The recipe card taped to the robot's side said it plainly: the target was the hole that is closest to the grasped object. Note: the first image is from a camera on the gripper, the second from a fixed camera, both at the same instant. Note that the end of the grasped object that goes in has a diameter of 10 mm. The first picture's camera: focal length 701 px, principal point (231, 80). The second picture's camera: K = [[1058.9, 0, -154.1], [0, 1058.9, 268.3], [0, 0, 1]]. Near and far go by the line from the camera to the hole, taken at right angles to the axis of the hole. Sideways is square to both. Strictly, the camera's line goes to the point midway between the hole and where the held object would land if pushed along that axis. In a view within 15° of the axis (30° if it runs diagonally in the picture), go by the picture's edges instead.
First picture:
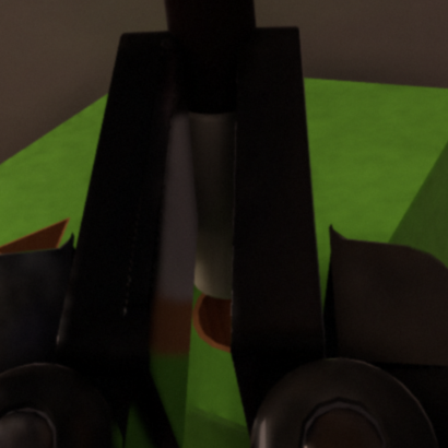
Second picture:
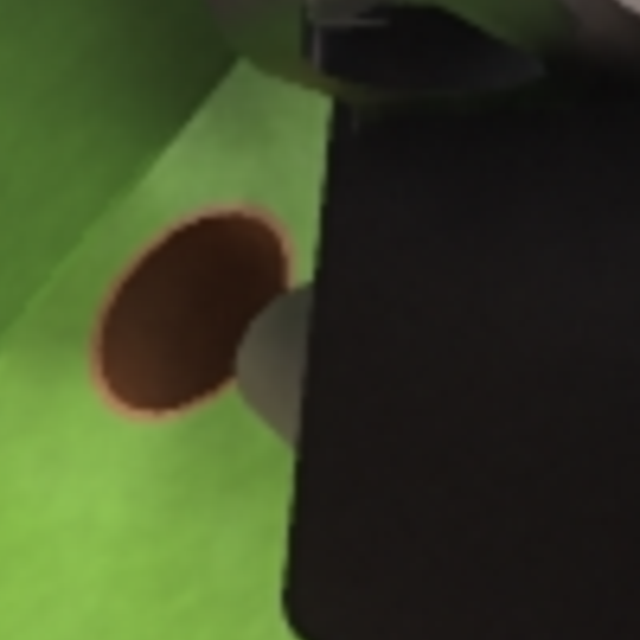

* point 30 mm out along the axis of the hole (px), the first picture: (214, 107)
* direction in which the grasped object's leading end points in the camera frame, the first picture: [0.05, 0.93, 0.36]
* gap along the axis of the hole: 6.8 mm
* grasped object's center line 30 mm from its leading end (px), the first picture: (217, 56)
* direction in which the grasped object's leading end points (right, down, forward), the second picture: [-0.27, -0.48, 0.84]
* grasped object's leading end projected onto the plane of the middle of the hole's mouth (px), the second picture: (226, 292)
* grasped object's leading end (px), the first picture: (230, 276)
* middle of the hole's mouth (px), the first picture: (254, 306)
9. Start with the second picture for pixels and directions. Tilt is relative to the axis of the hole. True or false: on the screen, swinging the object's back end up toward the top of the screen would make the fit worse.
False
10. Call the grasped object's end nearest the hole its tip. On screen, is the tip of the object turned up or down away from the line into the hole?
up
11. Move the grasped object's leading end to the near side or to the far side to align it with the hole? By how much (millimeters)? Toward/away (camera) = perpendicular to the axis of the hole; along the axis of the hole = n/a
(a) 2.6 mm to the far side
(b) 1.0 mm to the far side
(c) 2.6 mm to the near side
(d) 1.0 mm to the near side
d
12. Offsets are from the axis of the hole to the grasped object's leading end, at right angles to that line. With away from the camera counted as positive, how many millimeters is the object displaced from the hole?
1.0 mm
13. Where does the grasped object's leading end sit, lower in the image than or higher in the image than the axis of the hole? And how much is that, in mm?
higher, 2.5 mm
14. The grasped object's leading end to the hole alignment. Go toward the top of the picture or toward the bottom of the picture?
down
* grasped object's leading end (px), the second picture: (300, 343)
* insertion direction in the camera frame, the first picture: [0.17, 0.91, 0.38]
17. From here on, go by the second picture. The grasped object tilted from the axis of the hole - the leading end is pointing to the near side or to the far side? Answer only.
far side
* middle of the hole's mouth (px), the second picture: (195, 316)
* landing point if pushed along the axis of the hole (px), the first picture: (239, 317)
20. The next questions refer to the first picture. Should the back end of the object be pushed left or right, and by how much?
Left, 7°
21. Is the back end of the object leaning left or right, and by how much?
Right, 7°
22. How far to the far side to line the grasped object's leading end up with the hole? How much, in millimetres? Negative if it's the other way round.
1.5
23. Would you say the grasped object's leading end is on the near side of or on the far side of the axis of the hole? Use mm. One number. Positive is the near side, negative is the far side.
1.5
